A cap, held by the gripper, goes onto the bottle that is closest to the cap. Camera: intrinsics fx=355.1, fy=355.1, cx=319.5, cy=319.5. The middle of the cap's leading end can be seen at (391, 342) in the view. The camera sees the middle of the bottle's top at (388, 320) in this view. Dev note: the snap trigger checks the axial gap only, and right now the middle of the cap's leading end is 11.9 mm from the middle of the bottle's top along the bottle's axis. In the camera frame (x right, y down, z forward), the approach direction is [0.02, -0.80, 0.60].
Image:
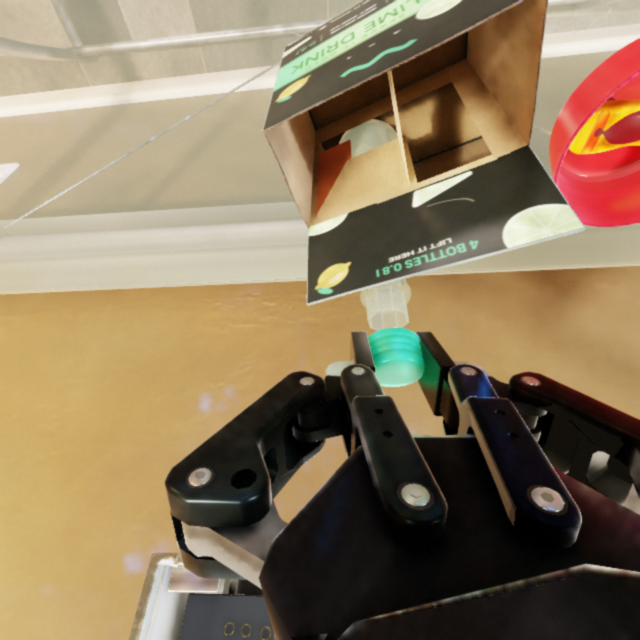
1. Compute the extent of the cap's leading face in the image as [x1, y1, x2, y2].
[363, 326, 419, 357]

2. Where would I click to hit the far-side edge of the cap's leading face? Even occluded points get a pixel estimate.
(393, 357)

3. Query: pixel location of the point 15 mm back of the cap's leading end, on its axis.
(395, 371)

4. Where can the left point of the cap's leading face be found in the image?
(363, 346)

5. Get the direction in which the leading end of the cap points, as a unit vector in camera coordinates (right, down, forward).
[0.00, -0.79, 0.61]

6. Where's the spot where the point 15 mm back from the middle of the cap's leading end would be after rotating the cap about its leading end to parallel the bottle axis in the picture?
(394, 371)

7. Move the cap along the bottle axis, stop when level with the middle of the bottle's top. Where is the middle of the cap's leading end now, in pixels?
(388, 322)

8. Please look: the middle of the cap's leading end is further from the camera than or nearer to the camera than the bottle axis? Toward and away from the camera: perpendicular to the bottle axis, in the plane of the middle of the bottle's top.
Further

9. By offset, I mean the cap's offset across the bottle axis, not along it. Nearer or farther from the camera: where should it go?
nearer

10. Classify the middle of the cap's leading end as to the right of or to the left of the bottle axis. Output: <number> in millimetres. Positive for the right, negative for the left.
0.2
